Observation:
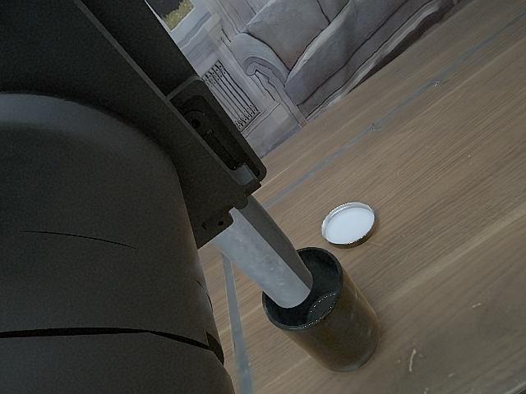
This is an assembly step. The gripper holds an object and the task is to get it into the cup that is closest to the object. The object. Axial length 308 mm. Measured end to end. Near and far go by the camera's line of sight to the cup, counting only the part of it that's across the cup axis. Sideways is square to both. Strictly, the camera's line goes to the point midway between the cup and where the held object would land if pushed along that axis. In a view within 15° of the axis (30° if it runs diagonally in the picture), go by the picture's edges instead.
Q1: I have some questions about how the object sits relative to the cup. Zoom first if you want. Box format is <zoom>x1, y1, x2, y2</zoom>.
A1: <zoom>220, 200, 380, 360</zoom>
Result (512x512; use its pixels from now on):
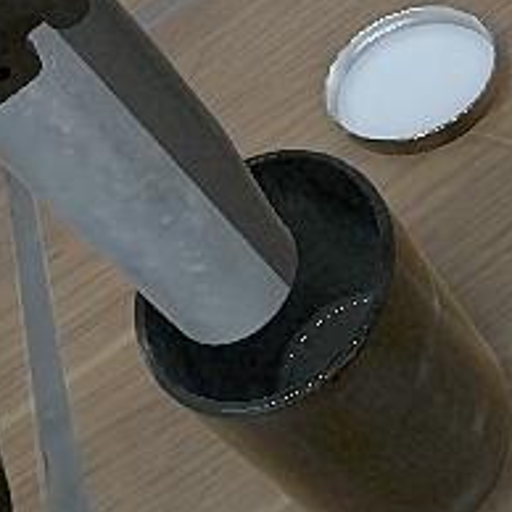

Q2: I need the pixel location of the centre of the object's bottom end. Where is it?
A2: [232, 275]

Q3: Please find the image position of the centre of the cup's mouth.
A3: [252, 265]

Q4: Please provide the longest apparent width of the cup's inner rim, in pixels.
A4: 273 px

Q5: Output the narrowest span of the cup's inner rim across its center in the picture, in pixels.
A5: 211 px

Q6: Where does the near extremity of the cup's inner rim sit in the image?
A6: [336, 353]

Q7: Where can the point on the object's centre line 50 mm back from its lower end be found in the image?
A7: [145, 183]

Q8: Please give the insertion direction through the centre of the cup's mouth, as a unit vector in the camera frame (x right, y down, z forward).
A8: [0.55, 0.69, 0.47]

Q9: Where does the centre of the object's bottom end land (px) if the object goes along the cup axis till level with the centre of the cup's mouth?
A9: [236, 280]
